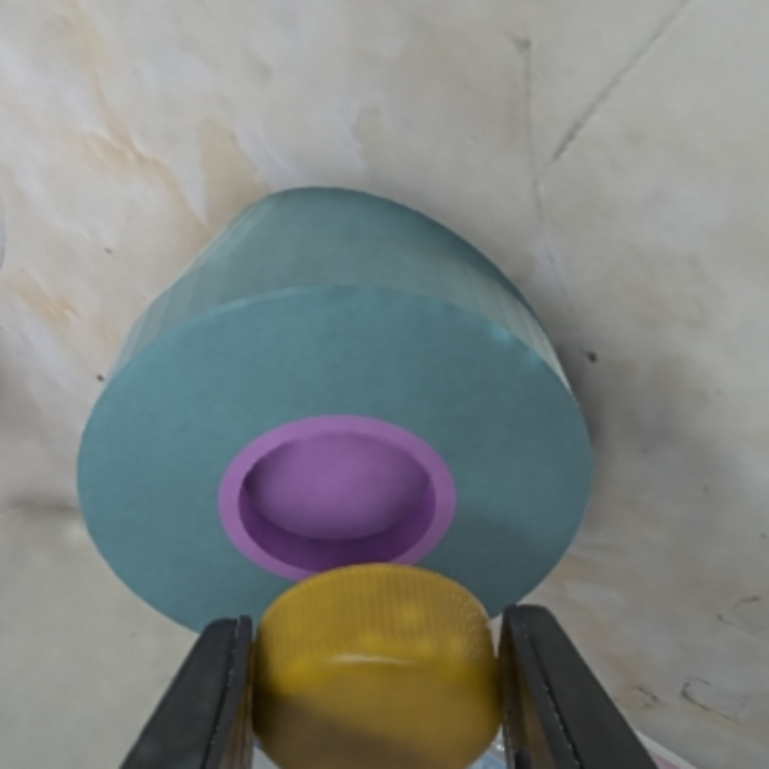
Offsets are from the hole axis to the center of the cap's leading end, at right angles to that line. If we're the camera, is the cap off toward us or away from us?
toward us
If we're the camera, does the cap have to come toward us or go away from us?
away from us
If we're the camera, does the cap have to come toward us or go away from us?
away from us
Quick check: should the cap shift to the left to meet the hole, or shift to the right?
It should shift to the left.
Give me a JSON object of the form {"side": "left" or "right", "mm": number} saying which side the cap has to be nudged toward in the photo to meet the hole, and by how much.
{"side": "left", "mm": 4.4}
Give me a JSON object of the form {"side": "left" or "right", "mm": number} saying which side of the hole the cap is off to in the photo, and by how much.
{"side": "right", "mm": 4.4}
